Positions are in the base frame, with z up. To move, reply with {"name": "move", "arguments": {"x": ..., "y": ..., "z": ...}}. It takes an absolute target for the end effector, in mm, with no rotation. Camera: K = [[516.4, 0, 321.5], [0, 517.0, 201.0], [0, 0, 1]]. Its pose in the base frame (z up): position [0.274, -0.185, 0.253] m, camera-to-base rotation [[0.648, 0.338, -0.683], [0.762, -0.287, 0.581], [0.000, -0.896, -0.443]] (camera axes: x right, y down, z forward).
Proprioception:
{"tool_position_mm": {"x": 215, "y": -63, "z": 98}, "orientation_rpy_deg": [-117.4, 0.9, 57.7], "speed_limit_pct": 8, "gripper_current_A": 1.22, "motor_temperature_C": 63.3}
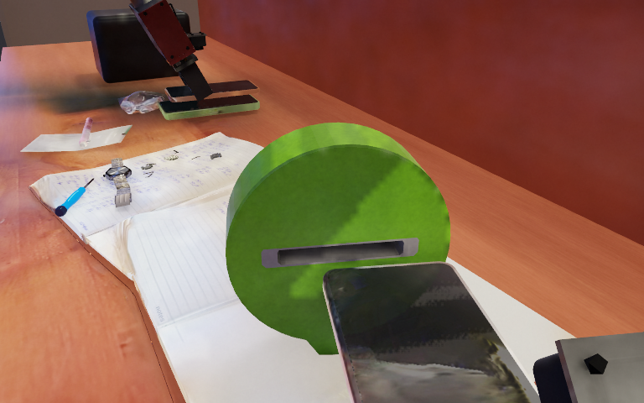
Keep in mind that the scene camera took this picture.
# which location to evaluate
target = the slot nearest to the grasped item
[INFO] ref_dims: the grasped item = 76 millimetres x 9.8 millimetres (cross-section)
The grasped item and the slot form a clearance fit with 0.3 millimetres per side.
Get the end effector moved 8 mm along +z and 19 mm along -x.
{"name": "move", "arguments": {"x": 196, "y": -63, "z": 106}}

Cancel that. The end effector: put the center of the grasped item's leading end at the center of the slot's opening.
{"name": "move", "arguments": {"x": 186, "y": -71, "z": 100}}
